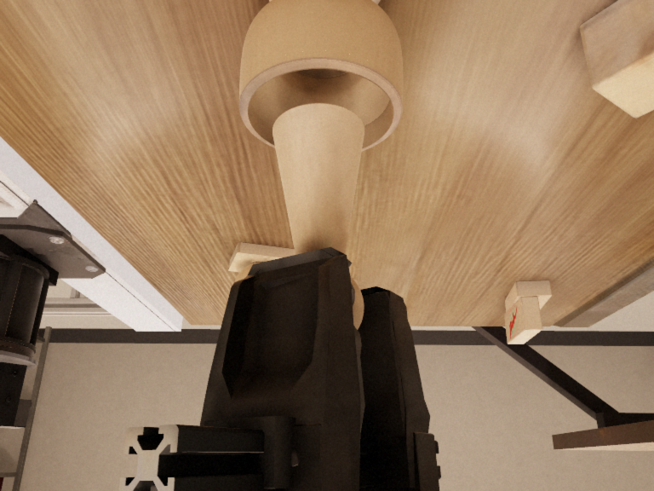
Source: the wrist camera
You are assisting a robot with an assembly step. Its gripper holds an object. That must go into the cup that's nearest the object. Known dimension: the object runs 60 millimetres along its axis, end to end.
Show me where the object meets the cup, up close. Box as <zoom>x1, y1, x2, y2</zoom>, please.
<zoom>80, 0, 440, 360</zoom>
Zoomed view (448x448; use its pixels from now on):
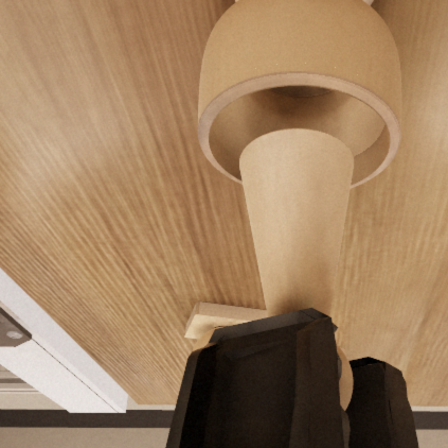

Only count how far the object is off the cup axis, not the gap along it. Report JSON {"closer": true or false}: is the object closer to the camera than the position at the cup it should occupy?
{"closer": true}

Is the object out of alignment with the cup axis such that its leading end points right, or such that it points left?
left

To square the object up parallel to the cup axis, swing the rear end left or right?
left

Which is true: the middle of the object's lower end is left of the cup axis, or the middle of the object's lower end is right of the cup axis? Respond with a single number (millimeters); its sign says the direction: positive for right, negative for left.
-0.6

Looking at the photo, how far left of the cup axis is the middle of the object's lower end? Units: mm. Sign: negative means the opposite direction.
0.6

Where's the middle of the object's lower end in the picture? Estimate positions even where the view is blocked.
[296, 163]

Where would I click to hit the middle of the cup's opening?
[299, 144]

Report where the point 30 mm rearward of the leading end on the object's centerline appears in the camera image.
[298, 288]

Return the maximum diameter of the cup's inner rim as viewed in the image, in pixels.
181 px

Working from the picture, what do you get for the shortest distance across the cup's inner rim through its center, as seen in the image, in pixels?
108 px

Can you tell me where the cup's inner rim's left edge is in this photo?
[209, 142]

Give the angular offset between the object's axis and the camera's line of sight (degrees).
55°

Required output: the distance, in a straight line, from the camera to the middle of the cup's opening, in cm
16.4 cm

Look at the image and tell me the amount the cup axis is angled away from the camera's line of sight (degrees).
55°

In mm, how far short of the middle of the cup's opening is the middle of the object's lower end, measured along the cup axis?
10.7 mm

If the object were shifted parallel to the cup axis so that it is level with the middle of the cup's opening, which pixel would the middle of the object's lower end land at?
[297, 123]

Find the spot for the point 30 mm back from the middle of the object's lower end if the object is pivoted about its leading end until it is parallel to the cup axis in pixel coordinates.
[294, 289]
